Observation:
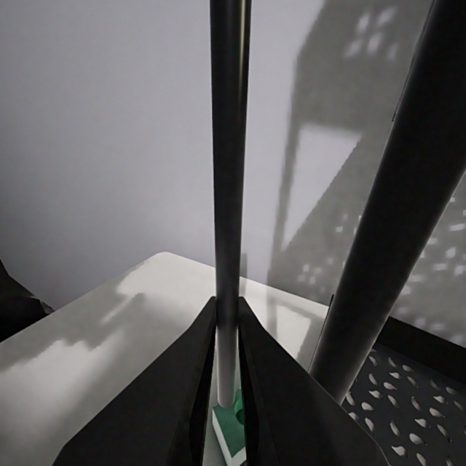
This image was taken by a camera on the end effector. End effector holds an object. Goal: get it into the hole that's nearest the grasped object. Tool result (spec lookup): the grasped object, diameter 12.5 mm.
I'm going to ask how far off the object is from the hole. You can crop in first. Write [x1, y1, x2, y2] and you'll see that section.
[170, 350, 280, 460]
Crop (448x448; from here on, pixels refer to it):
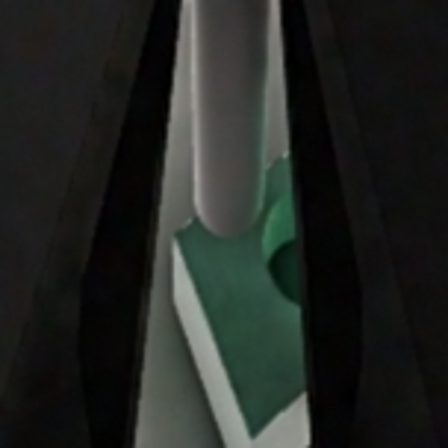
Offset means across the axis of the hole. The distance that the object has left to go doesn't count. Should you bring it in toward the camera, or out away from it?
Out away from it
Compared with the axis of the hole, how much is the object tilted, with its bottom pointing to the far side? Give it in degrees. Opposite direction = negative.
-1
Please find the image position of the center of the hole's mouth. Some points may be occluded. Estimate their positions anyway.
(309, 245)
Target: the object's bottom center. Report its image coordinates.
(229, 195)
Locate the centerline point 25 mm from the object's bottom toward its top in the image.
(230, 112)
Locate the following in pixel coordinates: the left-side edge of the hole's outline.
(263, 237)
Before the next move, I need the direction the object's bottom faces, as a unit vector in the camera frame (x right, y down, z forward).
[-0.02, 0.92, 0.39]
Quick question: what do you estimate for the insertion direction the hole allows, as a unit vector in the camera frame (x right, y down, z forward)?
[-0.03, 0.91, 0.41]
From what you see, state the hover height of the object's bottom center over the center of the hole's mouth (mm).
19.9 mm
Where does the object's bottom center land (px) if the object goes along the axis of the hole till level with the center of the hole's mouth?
(227, 250)
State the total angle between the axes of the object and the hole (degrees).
2 deg
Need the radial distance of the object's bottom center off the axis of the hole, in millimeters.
16.2 mm
